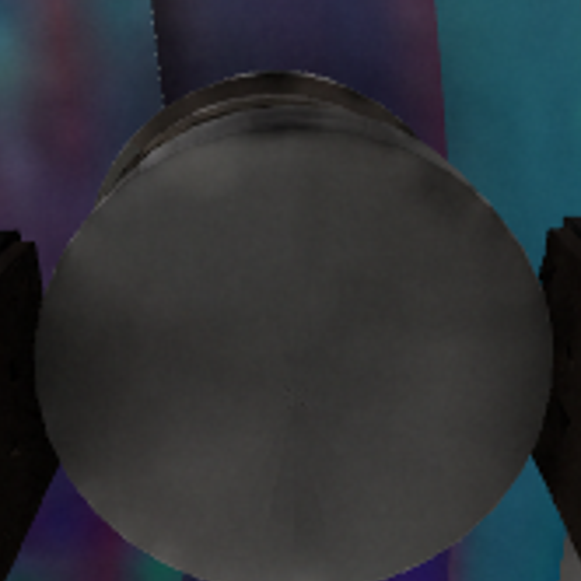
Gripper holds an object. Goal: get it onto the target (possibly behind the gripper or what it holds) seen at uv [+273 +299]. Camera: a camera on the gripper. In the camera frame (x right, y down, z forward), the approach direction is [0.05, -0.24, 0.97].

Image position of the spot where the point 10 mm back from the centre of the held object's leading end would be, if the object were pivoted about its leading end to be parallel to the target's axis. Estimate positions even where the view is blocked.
x=294, y=366

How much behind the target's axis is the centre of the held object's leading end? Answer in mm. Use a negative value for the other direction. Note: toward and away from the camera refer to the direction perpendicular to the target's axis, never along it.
+2.2

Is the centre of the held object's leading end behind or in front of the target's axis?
behind

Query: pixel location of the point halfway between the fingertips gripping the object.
x=292, y=348

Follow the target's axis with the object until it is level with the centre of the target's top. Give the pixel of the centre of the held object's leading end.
x=293, y=318

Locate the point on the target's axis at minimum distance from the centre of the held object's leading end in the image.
x=273, y=312

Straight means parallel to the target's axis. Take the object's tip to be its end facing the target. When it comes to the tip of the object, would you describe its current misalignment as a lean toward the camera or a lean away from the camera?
Toward

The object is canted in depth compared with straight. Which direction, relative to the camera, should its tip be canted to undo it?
Away from the camera

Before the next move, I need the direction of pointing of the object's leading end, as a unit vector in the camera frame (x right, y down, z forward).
[0.05, -0.31, 0.95]

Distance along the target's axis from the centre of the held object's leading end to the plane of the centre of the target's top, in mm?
4.9 mm

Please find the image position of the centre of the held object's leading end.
x=293, y=332
